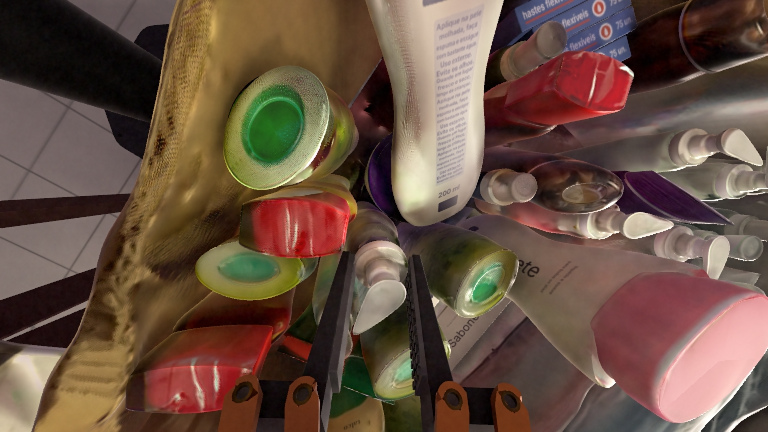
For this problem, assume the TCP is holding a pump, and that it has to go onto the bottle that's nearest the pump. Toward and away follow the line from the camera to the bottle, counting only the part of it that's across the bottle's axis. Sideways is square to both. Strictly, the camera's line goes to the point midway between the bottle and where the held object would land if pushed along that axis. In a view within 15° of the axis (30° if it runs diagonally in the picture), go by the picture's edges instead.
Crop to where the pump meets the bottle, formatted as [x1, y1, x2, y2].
[320, 210, 420, 310]
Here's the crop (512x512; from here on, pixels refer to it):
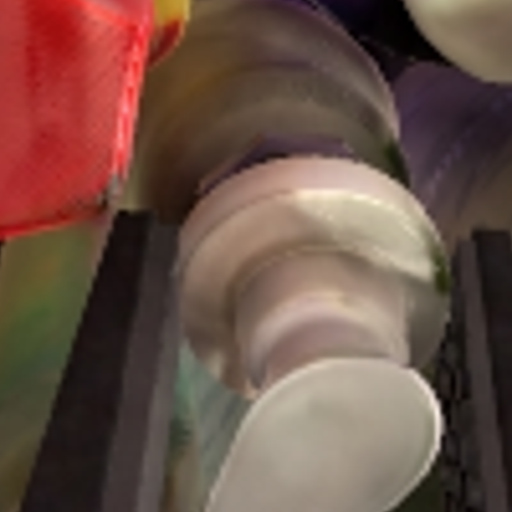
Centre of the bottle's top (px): [295, 238]
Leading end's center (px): [306, 265]
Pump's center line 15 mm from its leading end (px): [315, 354]
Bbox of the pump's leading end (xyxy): [172, 152, 439, 368]
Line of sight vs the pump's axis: 38 degrees
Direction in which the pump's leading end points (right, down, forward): [-0.07, -0.45, 0.89]
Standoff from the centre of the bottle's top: 12 mm
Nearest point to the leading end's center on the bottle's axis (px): [308, 270]
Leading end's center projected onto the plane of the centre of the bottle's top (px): [294, 233]

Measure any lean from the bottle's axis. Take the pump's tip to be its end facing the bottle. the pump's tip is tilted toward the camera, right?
yes

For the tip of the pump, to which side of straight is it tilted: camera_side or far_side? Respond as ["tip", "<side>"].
["tip", "camera_side"]
